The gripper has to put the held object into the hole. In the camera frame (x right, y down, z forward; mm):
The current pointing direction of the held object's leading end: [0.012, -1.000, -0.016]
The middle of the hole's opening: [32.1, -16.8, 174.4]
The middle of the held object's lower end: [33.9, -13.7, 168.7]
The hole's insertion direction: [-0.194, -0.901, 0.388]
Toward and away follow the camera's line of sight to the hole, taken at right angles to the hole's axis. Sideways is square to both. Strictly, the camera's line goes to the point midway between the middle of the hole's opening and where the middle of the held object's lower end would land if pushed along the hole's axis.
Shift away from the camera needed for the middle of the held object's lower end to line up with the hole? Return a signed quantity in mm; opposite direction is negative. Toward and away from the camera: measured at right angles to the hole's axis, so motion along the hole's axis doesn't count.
4
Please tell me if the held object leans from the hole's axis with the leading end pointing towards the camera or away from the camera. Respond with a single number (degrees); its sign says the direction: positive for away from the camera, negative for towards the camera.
-20.5
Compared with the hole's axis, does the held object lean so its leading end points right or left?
right
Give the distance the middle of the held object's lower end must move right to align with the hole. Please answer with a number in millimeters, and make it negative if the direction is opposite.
-2
